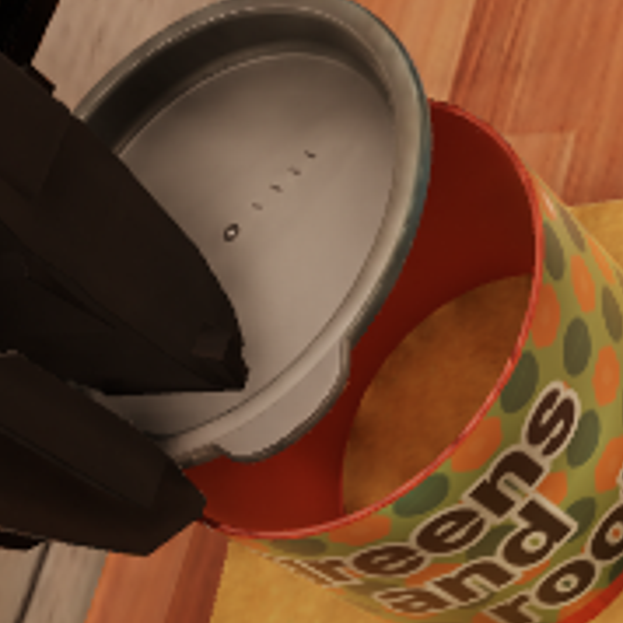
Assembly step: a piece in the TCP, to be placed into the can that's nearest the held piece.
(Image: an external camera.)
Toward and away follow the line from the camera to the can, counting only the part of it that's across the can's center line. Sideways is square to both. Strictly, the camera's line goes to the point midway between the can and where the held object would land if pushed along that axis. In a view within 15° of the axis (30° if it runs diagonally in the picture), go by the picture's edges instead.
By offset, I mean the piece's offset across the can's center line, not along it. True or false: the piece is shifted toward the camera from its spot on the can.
False
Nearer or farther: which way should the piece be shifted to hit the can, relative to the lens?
Nearer
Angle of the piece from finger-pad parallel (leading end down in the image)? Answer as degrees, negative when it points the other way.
-5
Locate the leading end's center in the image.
(225, 237)
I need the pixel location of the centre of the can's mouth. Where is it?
(323, 303)
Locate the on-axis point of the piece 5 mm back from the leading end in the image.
(200, 219)
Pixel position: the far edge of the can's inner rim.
(202, 208)
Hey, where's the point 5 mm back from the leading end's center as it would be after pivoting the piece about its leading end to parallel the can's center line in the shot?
(200, 218)
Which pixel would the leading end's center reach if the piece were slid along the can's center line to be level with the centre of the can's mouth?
(290, 288)
